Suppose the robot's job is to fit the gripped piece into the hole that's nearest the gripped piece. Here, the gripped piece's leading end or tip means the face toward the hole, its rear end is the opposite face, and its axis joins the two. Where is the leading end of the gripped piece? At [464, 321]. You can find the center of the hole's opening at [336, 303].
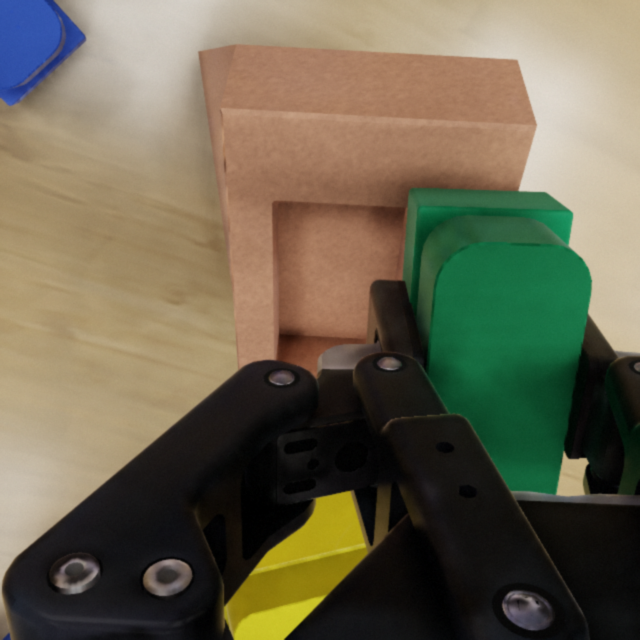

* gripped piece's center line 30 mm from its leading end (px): [489, 376]
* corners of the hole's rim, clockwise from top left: [272, 200], [415, 208], [386, 383], [274, 377]
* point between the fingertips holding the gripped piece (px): [468, 324]
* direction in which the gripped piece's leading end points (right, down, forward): [0.02, -0.36, 0.93]
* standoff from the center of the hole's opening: 15.5 mm
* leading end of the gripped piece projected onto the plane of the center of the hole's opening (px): [458, 276]

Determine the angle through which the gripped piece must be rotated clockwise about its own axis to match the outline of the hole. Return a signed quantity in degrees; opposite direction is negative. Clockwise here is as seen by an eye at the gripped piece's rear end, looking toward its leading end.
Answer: +1.2

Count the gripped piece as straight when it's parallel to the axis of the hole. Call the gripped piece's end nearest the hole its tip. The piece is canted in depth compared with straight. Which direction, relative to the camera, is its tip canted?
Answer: Away from the camera

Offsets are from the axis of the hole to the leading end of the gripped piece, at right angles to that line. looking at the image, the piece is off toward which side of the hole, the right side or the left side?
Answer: the right side

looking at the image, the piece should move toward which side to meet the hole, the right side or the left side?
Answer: the left side

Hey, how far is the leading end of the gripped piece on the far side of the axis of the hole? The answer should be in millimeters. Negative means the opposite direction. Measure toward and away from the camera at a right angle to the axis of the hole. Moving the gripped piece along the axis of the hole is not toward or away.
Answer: -7.4

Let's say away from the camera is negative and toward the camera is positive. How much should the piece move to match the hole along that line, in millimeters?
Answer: -7.4 mm

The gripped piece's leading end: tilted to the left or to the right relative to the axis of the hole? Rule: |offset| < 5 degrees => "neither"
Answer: neither
